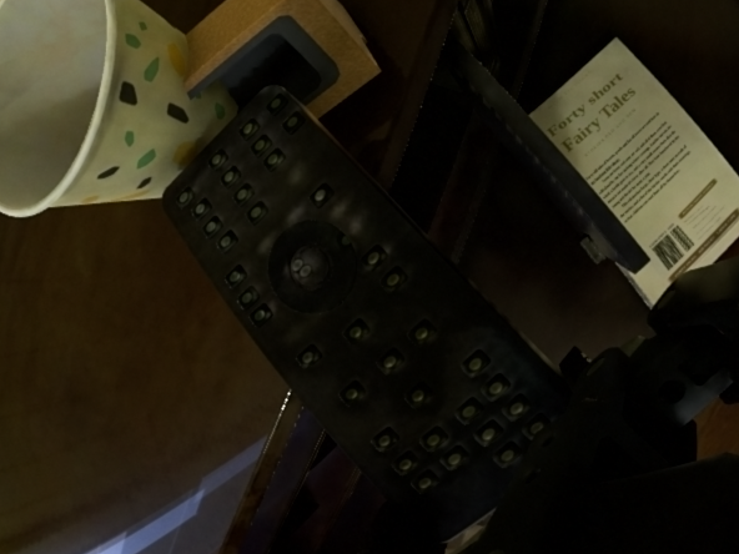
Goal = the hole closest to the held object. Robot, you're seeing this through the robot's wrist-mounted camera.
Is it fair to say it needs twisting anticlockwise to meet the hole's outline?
Yes

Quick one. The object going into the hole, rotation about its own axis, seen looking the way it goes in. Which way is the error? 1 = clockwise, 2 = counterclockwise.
1

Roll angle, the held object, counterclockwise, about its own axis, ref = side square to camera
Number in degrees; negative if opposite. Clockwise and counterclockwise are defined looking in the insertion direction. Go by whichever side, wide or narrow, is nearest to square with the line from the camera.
14

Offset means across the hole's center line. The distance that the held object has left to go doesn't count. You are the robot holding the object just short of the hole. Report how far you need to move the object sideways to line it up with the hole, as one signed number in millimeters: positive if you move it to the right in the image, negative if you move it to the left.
+5.4 mm

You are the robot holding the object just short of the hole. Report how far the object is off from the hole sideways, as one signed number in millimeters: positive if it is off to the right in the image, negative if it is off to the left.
-5.4 mm

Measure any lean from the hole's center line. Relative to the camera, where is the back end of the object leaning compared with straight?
Away from the camera

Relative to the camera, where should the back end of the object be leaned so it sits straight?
Toward the camera

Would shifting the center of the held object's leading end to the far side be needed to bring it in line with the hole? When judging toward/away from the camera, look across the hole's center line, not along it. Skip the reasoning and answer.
no

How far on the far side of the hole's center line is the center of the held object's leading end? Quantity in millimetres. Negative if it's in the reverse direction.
4.8

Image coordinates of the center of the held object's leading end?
(228, 148)

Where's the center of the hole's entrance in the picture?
(236, 109)

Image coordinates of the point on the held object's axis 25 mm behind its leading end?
(269, 200)

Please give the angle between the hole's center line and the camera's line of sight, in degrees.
39

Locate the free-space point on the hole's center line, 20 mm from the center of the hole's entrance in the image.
(244, 145)

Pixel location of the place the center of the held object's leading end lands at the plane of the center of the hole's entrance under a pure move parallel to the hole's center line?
(223, 121)
